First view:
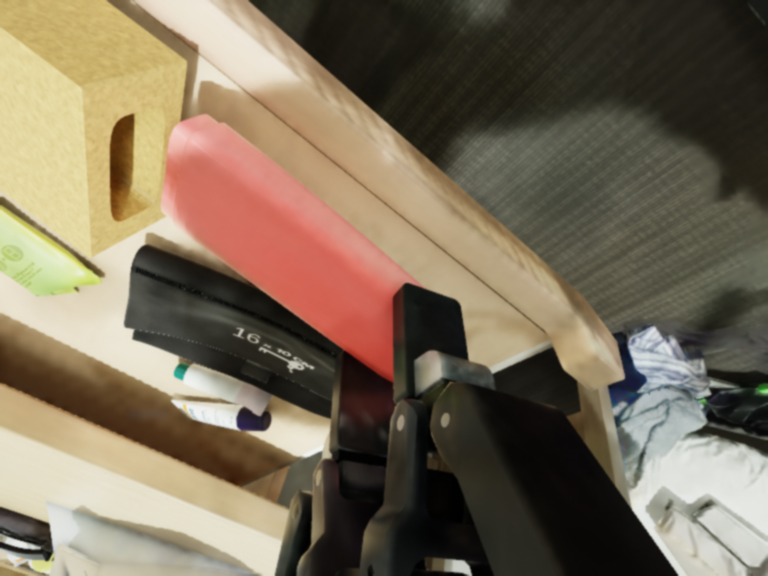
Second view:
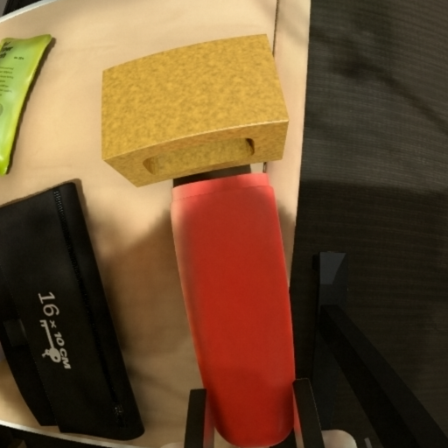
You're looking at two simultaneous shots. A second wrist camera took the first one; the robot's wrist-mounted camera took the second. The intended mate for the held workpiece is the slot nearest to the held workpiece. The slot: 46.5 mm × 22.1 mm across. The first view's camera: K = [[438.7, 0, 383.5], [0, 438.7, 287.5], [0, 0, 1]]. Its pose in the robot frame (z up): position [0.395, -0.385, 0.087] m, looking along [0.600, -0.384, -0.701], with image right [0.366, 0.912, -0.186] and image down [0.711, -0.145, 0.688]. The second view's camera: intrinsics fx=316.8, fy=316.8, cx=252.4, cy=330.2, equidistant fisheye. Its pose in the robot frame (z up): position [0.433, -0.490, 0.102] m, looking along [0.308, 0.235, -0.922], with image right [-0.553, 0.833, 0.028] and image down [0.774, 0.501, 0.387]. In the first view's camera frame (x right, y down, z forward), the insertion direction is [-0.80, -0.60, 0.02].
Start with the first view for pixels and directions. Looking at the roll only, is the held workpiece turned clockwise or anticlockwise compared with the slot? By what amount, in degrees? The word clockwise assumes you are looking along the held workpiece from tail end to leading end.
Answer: 1° clockwise
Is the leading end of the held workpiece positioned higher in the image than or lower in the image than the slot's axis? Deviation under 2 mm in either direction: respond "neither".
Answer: Higher
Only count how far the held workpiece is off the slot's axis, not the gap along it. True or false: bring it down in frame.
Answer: True
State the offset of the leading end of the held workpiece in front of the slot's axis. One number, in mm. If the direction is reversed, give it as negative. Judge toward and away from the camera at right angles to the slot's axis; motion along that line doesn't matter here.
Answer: -0.8
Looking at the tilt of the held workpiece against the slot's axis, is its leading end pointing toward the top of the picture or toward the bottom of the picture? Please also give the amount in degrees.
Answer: 1° up
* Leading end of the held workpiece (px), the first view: (183,166)
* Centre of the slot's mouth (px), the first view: (137,168)
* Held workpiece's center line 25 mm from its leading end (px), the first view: (239,209)
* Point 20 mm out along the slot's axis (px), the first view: (182,202)
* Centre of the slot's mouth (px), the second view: (199,156)
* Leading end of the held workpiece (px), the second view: (220,185)
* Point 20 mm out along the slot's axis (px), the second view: (205,199)
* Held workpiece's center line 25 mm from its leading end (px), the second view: (227,239)
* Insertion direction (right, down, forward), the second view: [-0.15, -0.98, -0.12]
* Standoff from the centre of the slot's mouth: 11.8 mm
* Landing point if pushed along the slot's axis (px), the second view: (216,161)
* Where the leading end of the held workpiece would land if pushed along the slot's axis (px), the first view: (157,146)
